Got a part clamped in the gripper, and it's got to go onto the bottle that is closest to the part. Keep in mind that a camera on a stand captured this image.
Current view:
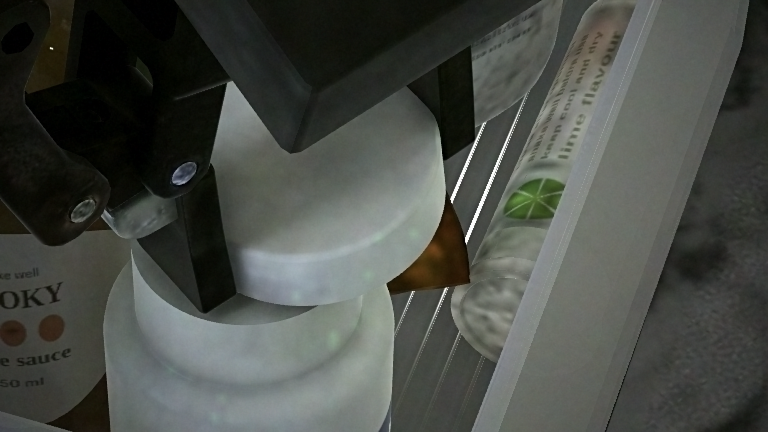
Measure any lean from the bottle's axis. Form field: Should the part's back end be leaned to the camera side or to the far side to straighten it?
The back end should be leaned 3° to the far side.

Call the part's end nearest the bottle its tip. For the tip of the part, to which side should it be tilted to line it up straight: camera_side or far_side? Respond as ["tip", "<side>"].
["tip", "camera_side"]

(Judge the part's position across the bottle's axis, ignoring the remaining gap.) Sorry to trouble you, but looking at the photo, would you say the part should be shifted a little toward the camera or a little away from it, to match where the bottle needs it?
toward

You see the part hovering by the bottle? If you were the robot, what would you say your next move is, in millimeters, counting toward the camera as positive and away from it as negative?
+4.8 mm

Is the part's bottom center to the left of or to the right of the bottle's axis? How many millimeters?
11.3 mm right

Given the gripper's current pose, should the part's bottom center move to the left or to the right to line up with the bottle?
left
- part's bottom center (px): (311, 197)
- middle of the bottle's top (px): (246, 233)
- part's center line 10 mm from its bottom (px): (306, 162)
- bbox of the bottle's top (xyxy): [130, 147, 363, 324]
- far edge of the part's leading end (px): (308, 94)
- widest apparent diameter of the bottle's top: 233 px
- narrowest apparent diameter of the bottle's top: 176 px
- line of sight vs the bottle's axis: 40 degrees
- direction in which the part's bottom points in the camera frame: [0.08, 0.60, 0.79]
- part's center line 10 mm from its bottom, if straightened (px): (311, 159)
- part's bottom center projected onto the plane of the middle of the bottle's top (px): (311, 212)
